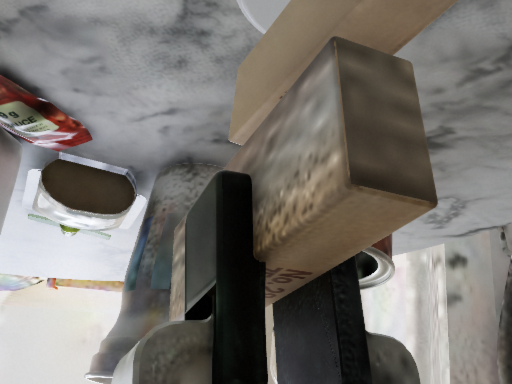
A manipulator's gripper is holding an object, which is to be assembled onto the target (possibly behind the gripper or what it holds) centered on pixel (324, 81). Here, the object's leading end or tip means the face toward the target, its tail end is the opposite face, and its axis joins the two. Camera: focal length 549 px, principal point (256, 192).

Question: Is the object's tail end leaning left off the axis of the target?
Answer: No

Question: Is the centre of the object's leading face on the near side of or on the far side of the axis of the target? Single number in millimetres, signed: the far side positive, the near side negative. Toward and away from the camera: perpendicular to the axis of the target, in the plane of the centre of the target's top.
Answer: -0.5

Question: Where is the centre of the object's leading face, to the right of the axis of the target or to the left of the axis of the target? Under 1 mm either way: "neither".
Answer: Left

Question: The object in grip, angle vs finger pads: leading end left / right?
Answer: Right

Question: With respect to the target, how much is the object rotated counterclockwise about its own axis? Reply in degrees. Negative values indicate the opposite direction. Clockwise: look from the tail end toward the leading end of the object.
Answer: +1.1

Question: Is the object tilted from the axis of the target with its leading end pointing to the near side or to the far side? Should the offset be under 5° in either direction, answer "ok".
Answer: ok

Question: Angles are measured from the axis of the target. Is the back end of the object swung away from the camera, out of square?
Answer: No
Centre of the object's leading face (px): (264, 164)
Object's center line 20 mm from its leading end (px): (266, 258)
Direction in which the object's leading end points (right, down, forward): [-0.01, -0.89, 0.46]
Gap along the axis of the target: 21.7 mm
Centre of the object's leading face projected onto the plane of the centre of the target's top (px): (273, 76)
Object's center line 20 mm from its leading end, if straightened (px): (254, 259)
